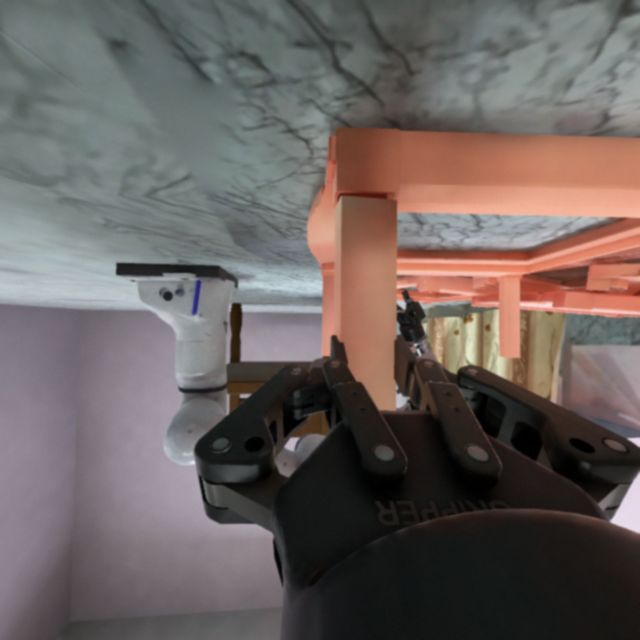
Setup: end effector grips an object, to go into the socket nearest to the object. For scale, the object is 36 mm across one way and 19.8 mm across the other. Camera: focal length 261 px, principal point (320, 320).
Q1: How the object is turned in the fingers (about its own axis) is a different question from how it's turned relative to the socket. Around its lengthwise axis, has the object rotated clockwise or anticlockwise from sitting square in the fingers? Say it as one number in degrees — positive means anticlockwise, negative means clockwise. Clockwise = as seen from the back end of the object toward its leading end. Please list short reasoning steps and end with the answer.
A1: Across its leading end, its midline runs from (337, 203) to (391, 207)
Square in the fingers, that would run from (337, 204) to (392, 205)
So it's rolled about 7° clockwise
Final answer: -7
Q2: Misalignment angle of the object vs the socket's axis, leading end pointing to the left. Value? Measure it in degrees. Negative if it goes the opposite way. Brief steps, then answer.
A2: Leading end at (365, 205)
50 mm back along its center line: (364, 282)
If it were straight, that would be at (364, 282)
The difference has a component of 0.1 px to the right
At about 1.59 px/mm, that's 0.1 / 1.59 = 0.1 mm
Its back end leans asin(0.1 / 50) = 0° that way
Final answer: 0
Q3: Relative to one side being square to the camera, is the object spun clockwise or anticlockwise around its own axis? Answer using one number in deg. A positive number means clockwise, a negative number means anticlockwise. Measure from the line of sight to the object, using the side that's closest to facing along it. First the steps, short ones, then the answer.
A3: Across its leading end, its midline runs from (337, 203) to (391, 207)
Square to the camera, that would run from (337, 206) to (393, 203)
So it's rolled about 18° clockwise
Final answer: 18
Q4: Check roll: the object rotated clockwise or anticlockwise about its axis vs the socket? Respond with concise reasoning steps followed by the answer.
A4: Across its leading end, its midline runs from (337, 203) to (391, 207)
Matched to the socket, that would run from (337, 204) to (392, 205)
So it's rolled about 7° clockwise
Final answer: Clockwise
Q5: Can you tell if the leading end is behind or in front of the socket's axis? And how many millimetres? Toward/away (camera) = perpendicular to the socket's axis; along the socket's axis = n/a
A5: 4.4 mm in front
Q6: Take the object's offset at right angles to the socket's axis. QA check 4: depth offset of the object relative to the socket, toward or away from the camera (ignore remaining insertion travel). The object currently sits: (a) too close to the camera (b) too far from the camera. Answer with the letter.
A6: a
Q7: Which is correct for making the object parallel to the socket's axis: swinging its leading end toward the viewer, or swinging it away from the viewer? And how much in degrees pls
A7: 0°
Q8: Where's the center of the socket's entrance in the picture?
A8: (364, 200)
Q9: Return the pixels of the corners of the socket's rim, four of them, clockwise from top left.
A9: (338, 192), (397, 193), (388, 208), (335, 207)
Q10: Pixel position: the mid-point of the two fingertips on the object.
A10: (364, 348)
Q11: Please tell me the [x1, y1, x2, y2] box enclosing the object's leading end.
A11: [334, 195, 398, 213]
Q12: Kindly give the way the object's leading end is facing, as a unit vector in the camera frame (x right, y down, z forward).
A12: [0.01, -1.00, 0.02]
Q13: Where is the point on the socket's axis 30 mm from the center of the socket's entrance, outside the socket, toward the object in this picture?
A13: (364, 245)
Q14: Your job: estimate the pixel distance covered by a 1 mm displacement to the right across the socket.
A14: 1.5
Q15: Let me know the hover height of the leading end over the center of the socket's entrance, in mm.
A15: 5.0
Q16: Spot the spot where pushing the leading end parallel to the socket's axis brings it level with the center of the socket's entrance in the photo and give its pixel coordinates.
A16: (365, 197)
